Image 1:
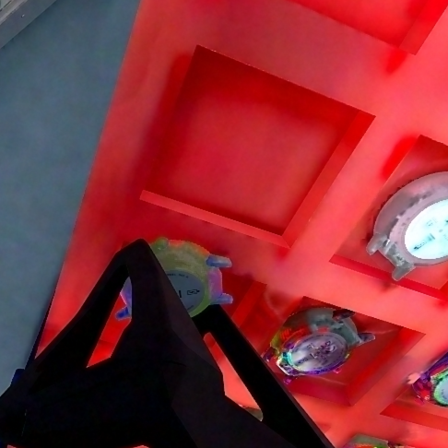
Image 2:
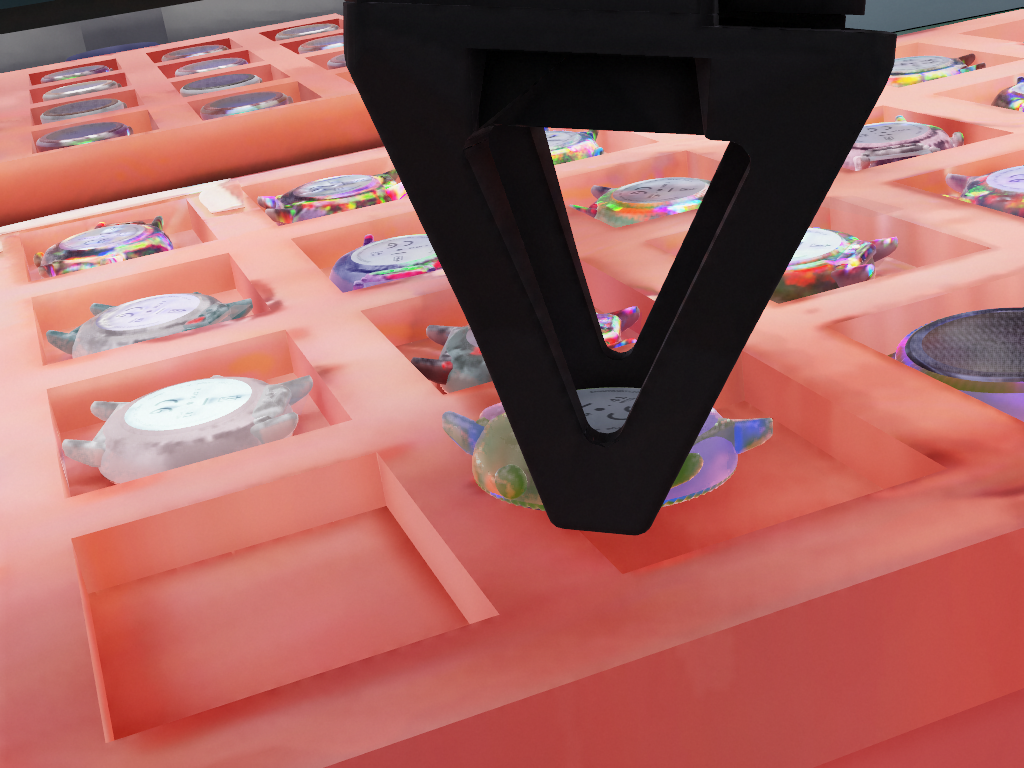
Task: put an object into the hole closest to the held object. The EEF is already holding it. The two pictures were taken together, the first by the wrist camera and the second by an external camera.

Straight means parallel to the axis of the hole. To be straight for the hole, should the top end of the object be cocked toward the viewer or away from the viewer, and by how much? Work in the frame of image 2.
Toward the viewer, 8°
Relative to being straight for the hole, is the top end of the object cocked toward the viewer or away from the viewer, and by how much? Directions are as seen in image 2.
Away from the viewer, 8°
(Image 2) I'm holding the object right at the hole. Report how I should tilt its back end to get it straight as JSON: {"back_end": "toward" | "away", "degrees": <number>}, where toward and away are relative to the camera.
{"back_end": "toward", "degrees": 8}
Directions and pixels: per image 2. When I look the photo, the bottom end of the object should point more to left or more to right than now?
right
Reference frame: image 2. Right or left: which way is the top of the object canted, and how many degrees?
Right, 4 degrees
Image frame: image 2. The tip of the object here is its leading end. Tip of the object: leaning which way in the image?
Left
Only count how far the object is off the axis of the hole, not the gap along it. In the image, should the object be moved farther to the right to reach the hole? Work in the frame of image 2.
Yes
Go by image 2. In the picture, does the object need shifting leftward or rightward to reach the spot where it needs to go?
It needs shifting rightward.
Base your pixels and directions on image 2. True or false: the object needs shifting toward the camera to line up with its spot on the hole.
False
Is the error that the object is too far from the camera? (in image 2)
No
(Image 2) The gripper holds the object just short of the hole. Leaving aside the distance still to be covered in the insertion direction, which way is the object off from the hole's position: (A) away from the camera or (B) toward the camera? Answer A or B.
B
